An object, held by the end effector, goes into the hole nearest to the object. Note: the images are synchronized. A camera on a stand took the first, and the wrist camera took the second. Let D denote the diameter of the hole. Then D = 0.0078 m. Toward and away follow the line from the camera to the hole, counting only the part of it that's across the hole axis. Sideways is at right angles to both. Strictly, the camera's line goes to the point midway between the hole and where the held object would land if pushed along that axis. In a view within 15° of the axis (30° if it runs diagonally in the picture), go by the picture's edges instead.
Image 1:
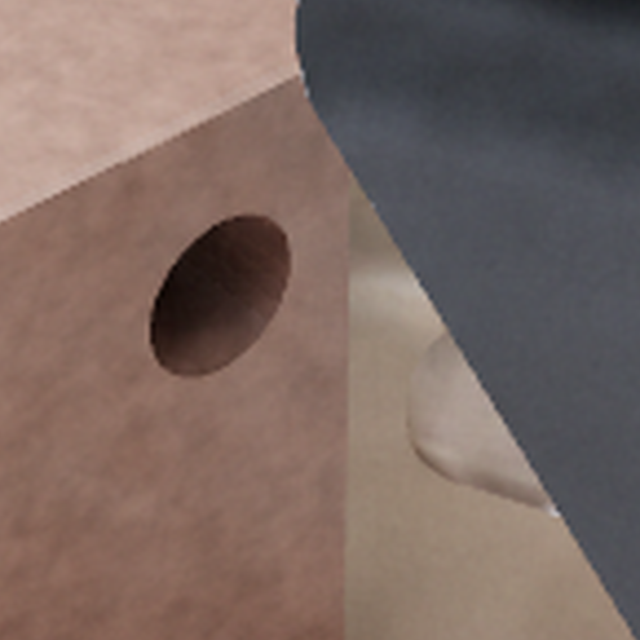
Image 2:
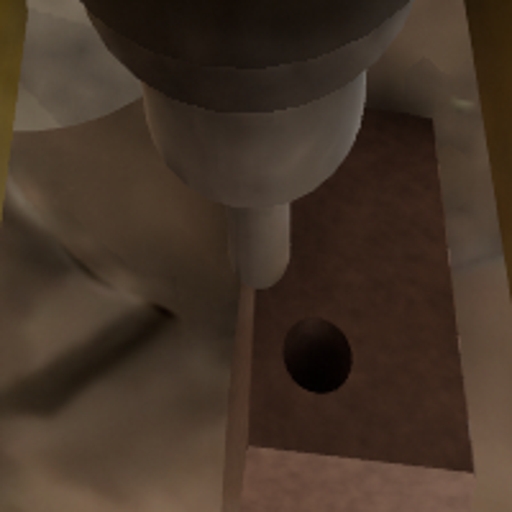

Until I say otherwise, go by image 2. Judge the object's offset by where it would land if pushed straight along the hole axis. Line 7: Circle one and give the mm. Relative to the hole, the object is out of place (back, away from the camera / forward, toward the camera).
Back, away from the camera, 3.9 mm
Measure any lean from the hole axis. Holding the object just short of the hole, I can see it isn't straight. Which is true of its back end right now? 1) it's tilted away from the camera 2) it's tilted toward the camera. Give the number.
2
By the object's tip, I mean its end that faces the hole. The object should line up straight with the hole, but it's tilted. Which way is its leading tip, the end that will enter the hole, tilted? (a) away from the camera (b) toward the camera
a
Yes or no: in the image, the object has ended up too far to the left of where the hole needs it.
Yes
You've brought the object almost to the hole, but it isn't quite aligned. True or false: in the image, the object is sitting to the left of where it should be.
True
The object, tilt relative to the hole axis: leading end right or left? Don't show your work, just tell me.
right
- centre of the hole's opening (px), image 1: (220, 296)
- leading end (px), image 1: (460, 397)
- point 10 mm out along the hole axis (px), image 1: (375, 411)
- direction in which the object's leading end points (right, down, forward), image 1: [-0.70, -0.26, 0.66]
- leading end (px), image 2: (259, 254)
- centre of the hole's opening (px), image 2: (317, 354)
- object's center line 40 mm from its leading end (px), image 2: (253, 43)
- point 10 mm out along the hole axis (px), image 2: (327, 284)
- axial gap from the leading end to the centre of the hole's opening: 7.1 mm
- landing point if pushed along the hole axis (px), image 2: (253, 302)
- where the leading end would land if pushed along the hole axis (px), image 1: (351, 317)
